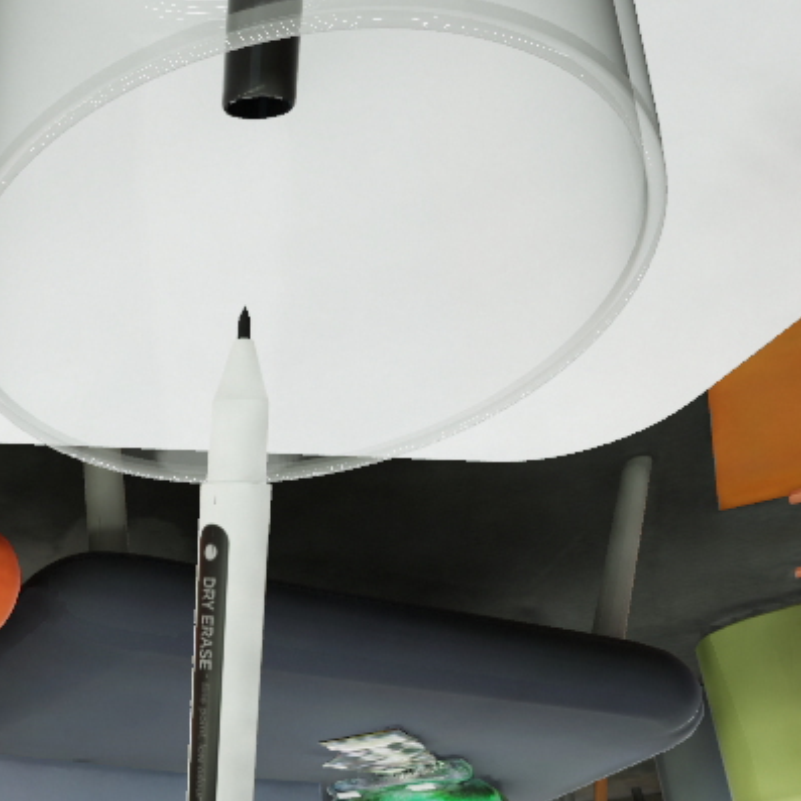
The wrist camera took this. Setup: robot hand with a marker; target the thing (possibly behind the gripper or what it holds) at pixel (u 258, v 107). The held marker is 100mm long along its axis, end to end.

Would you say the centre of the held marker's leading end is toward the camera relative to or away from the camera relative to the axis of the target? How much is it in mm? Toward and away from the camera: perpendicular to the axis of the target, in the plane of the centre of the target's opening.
0.3 mm away
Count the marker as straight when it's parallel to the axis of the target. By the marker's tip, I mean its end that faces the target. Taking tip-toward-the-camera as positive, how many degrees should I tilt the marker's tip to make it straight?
4.7 degrees
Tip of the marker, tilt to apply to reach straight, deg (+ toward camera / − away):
4.7°
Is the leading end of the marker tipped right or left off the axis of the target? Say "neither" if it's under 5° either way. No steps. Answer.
neither
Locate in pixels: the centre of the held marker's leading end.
[245, 304]
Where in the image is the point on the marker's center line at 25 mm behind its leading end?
[236, 479]
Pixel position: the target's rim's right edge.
[290, 106]
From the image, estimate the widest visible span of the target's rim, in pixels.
64
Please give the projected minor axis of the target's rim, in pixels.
21
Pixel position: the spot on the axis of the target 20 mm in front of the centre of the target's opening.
[249, 263]
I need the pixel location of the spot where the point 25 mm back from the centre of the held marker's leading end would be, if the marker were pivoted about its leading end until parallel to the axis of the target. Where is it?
[235, 479]
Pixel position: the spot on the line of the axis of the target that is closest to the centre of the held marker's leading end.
[247, 303]
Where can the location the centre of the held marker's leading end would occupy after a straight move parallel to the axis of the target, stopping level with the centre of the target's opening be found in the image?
[256, 108]
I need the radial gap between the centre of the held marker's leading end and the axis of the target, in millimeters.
0.4
